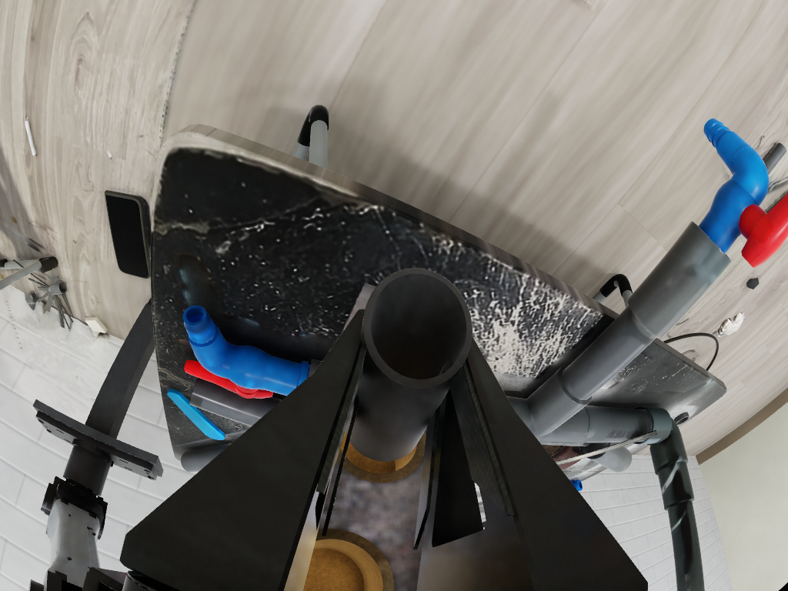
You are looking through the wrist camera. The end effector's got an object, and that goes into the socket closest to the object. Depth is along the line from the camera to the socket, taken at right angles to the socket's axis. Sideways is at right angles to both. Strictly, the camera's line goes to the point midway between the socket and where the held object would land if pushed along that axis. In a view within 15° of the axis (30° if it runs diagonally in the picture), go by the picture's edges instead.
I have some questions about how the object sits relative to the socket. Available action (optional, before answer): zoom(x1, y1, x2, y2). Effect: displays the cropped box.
zoom(240, 230, 530, 520)
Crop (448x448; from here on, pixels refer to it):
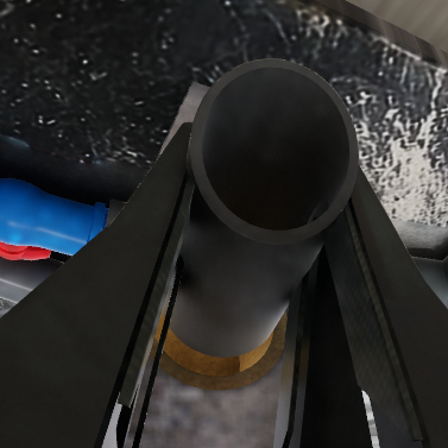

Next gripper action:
Swing the object's tail end 4 degrees to the right, pivoting on its leading end. Shift the object 1.8 mm toward the viewer. Then slide it straight in.

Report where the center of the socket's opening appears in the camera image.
[213, 316]

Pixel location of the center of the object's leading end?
[220, 303]

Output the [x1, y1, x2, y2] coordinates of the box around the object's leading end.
[161, 254, 277, 357]

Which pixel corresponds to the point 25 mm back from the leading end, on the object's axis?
[241, 245]

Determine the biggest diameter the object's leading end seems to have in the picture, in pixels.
118

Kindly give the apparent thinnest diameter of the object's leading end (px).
101

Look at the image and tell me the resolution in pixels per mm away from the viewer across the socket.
3.8

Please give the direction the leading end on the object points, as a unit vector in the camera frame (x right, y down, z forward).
[-0.19, 0.73, 0.66]

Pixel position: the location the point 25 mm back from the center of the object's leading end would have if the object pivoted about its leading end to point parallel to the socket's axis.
[250, 248]

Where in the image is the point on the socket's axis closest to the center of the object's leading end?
[216, 309]

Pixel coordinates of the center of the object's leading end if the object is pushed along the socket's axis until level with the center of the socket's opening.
[216, 310]
